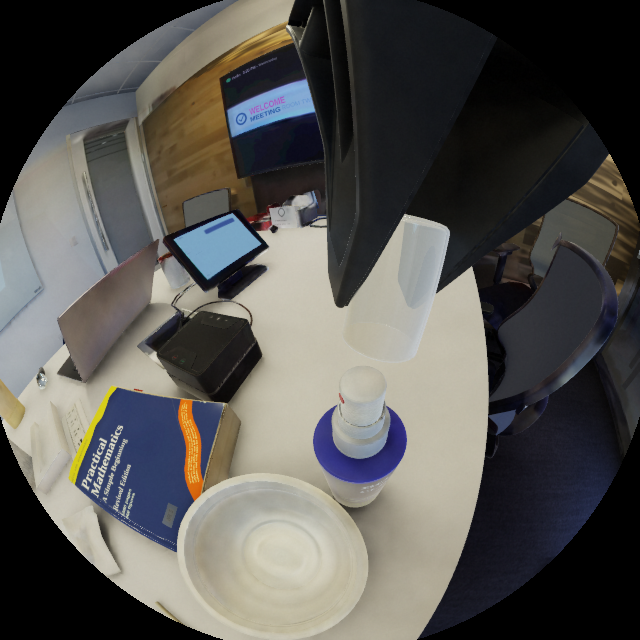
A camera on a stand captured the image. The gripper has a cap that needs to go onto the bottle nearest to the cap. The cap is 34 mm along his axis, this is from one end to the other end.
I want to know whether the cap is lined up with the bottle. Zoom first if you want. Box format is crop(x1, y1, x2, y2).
crop(270, 180, 540, 450)
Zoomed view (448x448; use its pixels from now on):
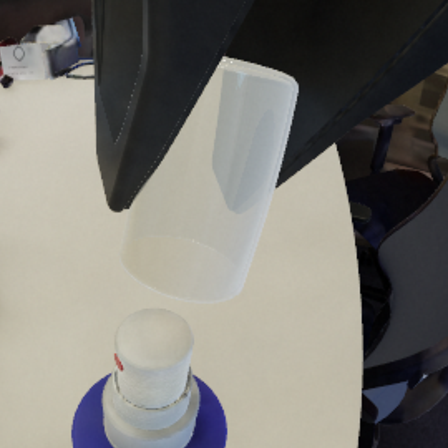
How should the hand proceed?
Tilt the cap's top 11° to the left and 14° nearer to the camera, pivoting on its lower end. Shift the cap 4.5 mm to the left and 1.4 mm further from the camera. Then push it straight on.
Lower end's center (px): (182, 265)
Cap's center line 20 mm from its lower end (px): (210, 151)
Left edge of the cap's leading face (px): (119, 251)
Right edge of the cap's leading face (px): (242, 277)
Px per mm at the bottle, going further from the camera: 3.7
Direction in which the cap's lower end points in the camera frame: [-0.12, 0.89, 0.43]
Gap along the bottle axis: 22.6 mm
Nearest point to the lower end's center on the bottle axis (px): (156, 258)
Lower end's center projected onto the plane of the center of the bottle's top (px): (174, 342)
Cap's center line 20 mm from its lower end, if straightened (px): (188, 159)
